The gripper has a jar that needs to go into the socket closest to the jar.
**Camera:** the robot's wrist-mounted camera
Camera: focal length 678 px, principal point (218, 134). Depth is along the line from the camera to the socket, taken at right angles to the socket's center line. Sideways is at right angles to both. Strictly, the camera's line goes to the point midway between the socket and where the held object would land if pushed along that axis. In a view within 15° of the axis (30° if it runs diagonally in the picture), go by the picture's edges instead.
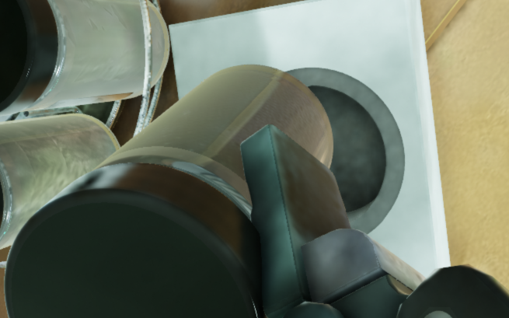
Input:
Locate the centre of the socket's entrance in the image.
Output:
(311, 159)
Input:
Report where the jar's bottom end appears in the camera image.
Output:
(255, 139)
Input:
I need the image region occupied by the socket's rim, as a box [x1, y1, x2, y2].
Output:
[241, 85, 385, 231]
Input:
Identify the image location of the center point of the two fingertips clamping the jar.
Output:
(194, 214)
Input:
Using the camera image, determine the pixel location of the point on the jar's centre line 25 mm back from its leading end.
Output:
(232, 171)
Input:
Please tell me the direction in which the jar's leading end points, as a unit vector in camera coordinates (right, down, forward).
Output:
[0.28, -0.31, 0.91]
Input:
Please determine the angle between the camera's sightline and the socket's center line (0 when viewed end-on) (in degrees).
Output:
16
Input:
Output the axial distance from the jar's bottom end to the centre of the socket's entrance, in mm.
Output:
32
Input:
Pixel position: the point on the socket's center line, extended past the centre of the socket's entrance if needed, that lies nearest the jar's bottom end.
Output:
(284, 174)
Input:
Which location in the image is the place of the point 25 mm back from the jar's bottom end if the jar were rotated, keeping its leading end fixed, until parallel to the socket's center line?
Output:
(223, 150)
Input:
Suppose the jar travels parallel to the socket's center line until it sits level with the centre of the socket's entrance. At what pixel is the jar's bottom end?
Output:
(286, 128)
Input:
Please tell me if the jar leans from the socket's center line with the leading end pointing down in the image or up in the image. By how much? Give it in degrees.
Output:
13° up
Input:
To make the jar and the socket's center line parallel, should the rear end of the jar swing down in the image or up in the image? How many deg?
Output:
13° up
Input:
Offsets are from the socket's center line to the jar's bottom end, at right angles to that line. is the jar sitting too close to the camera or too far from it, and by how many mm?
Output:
too far from the camera, 3 mm
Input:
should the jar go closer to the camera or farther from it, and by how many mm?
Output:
closer to the camera, 3 mm
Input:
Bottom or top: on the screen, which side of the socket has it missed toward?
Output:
top
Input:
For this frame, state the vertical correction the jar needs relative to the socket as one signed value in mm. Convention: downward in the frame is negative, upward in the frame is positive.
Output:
-12 mm
